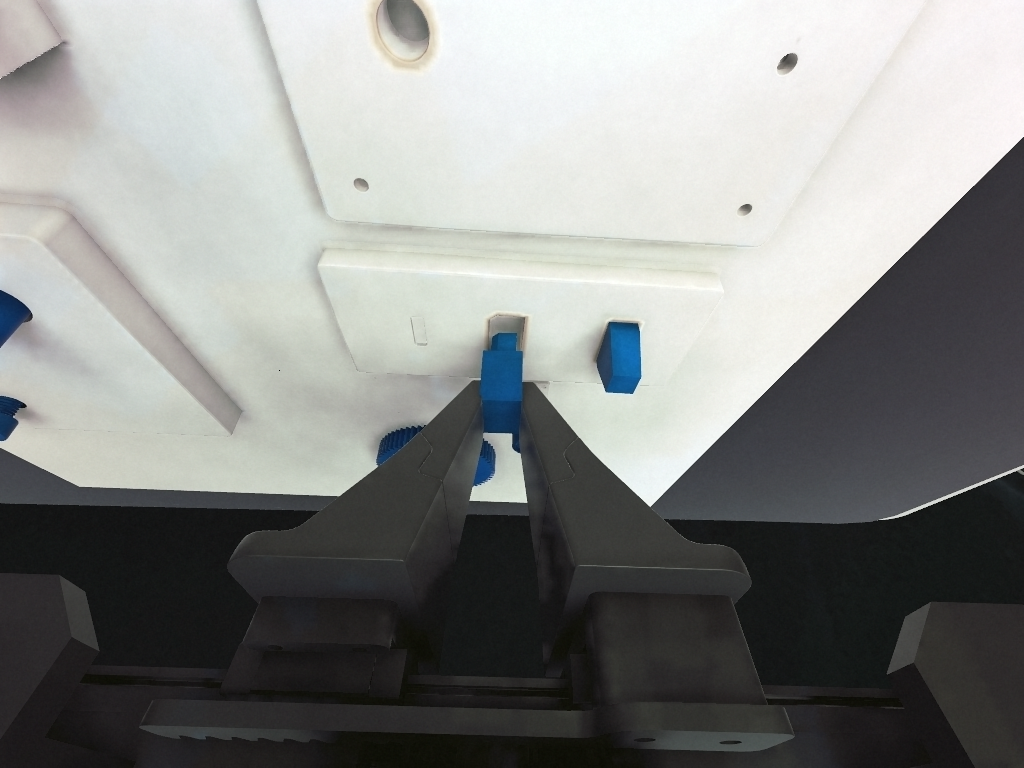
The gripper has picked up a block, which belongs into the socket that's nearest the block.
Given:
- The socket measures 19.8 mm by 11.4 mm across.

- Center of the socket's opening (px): (505, 337)
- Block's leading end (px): (504, 348)
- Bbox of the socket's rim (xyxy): [488, 315, 524, 356]
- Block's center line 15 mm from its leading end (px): (502, 387)
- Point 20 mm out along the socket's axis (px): (504, 387)
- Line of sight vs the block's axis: 53°
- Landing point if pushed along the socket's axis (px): (504, 342)
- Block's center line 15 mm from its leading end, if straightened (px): (503, 386)
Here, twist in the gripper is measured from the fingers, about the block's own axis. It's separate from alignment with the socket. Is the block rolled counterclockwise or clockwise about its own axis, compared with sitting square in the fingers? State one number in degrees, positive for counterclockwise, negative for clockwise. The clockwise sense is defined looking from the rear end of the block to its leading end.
+1
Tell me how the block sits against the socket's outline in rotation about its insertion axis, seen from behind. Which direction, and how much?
Counterclockwise, 3 degrees
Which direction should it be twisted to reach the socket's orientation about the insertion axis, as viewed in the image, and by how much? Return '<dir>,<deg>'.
clockwise,3
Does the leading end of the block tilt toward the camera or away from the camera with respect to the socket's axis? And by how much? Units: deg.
2° toward
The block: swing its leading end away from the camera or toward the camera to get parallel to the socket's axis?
Away
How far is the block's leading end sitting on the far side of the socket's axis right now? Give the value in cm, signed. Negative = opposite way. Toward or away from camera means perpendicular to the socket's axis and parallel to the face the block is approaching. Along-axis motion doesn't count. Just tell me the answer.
+0.29
